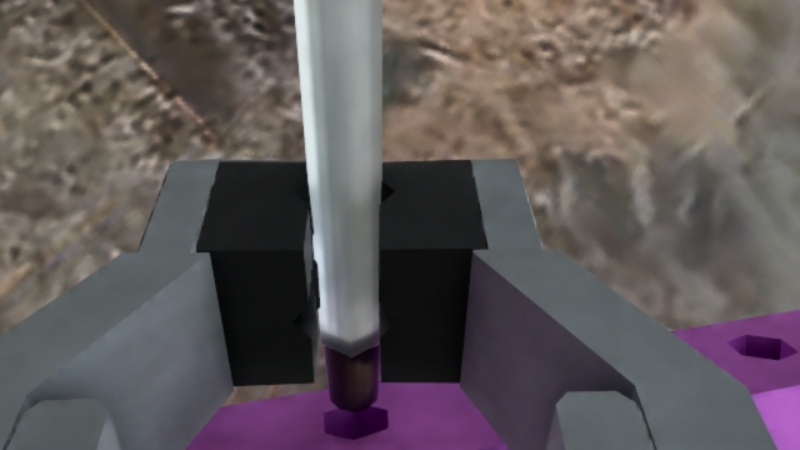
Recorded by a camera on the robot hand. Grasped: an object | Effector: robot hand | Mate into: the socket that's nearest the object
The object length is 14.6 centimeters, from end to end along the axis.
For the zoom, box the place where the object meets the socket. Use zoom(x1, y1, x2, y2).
zoom(160, 70, 540, 450)
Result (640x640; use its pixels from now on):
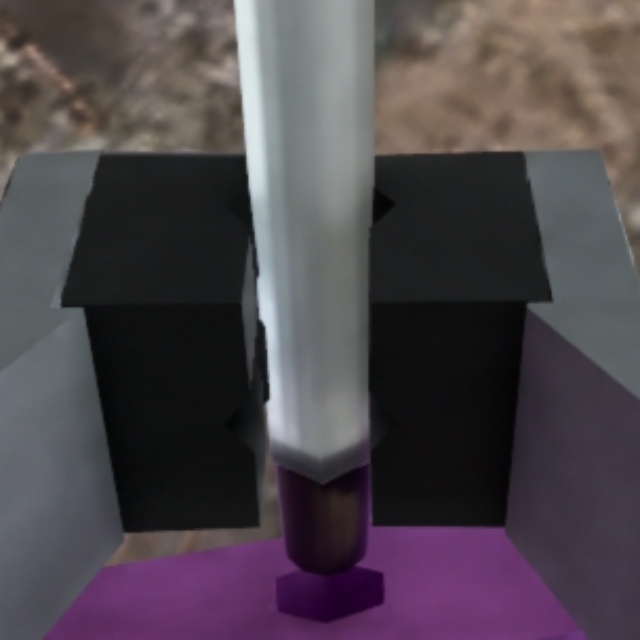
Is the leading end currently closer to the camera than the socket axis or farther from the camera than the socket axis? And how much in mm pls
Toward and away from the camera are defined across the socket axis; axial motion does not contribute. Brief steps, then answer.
Leading end at (327, 547), socket at (328, 590)
Gap along the axis ≈ 3.6 mm
Pushed straight in, it lands at (329, 589)
Its miss has a component of 0.8 px farther from the camera
Scale that way ≈ 6.11 px/mm
Offset = 0.8 / 6.11 = 0.1 mm
So: 0.1 mm farther
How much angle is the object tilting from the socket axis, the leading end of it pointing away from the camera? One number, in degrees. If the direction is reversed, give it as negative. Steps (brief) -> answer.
If it were straight, the object would be seen about 64° from end-on
It's seen about 37° from end-on
Its rear end leans 64 - 37 = 27° closer to the camera, so its leading end points farther from the camera
So: 27
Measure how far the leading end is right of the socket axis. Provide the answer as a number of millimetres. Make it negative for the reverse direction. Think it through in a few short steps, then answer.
Leading end at (327, 547), socket at (328, 590)
Gap along the axis ≈ 3.6 mm
Pushed straight in, it lands at (329, 589)
Its miss has a component of 1.6 px right
Scale that way ≈ 12.66 px/mm
Offset = 1.6 / 12.66 = 0.1 mm
So: 0.1
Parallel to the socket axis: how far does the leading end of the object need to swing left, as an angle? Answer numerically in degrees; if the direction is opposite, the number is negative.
-1
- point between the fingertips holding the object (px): (318, 225)
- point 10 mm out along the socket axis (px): (320, 473)
